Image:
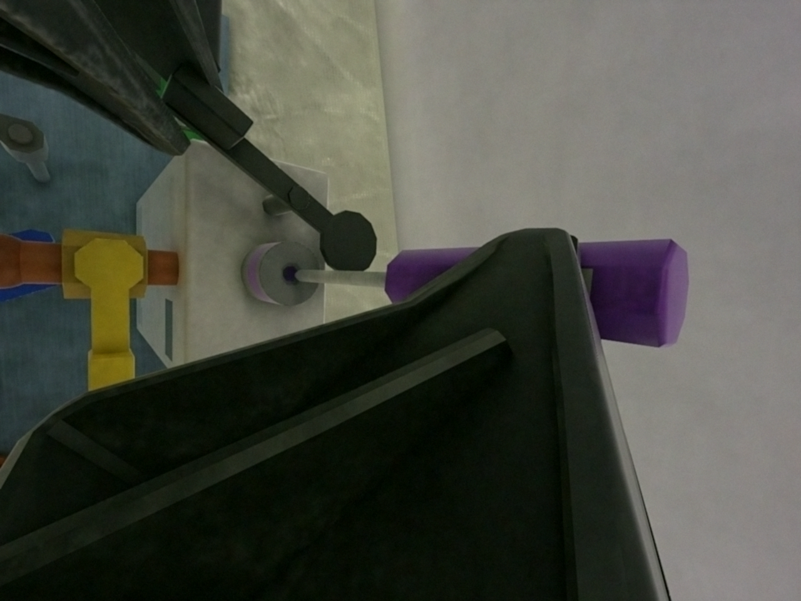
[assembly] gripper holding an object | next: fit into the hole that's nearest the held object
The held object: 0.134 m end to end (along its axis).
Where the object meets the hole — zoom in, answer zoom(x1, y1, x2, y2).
zoom(240, 220, 340, 320)
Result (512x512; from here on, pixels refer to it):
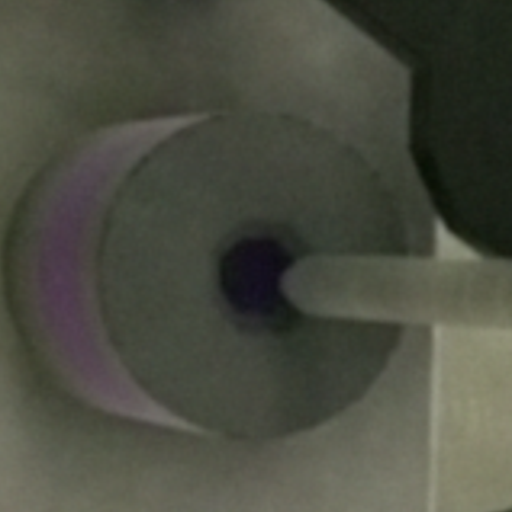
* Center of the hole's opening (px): (264, 276)
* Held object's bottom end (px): (294, 283)
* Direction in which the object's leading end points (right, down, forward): [-0.67, -0.08, 0.74]
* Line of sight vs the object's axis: 26°
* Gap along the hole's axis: 0.9 mm
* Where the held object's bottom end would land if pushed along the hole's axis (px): (289, 283)
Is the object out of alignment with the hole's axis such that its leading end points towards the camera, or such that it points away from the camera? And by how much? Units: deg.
Towards, 1°
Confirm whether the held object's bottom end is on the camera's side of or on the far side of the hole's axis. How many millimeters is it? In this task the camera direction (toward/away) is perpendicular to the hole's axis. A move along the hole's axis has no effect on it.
Far side, 2.2 mm
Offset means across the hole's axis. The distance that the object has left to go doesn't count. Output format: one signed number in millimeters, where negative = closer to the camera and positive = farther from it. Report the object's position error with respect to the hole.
2.2
